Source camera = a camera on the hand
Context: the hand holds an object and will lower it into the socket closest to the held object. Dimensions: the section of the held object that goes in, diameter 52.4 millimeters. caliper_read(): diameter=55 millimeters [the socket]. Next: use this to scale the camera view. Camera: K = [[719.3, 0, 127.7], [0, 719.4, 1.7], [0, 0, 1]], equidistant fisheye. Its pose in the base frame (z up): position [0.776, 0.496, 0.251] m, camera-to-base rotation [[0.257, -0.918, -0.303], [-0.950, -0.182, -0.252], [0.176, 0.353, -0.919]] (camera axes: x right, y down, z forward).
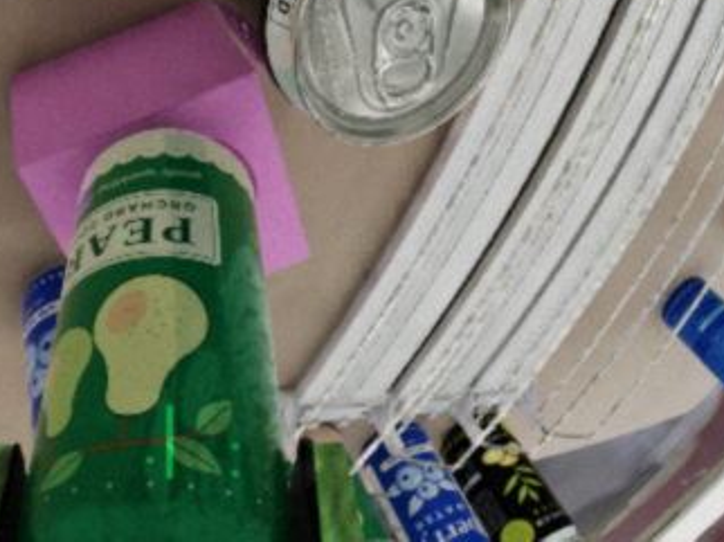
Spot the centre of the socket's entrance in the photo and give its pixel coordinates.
[179, 206]

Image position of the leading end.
[167, 189]

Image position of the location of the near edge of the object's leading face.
[144, 129]

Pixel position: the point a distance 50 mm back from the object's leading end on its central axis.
[164, 309]

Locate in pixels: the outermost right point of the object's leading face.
[241, 171]

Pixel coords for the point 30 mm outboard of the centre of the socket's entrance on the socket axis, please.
[202, 264]

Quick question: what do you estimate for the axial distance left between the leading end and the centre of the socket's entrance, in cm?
1.20 cm

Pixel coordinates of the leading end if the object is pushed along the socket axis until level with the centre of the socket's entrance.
[159, 168]

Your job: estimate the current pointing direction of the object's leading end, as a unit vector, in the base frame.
[0.10, -0.21, -0.97]

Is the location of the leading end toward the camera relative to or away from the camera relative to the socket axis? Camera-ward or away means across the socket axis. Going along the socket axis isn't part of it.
Toward

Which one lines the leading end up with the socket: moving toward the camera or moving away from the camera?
Away

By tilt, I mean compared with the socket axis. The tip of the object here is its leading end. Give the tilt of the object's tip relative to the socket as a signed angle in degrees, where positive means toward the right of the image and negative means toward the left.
+14°

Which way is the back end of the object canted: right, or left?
It's canted left.

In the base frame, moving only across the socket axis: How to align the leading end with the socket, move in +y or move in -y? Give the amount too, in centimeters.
-y, 1.14 cm

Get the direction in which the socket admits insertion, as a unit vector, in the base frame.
[0.00, 0.00, -1.00]
